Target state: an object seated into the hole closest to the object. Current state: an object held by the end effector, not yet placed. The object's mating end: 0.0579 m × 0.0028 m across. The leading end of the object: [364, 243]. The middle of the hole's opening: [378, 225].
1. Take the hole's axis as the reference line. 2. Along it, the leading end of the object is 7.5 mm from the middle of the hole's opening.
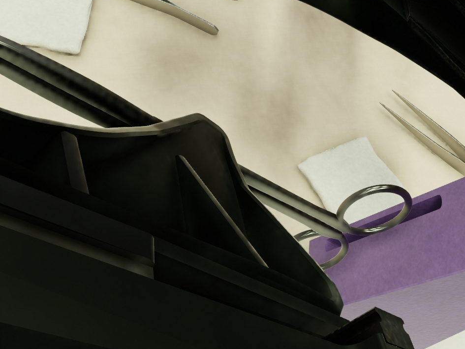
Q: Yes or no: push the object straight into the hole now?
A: No. Tilt the object's back end 10 degrees away from the camera, pivoting on its leading end. Twist it 18 degrees clockwise, as seen from its back end. Move the object 9.1 mm up in the image and 6.8 mm away from the camera. Then guide it straight in.
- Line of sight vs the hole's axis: 48 degrees
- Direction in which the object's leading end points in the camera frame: [0.69, 0.36, 0.63]
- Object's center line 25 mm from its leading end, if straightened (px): [320, 220]
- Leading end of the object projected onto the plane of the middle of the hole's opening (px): [377, 250]
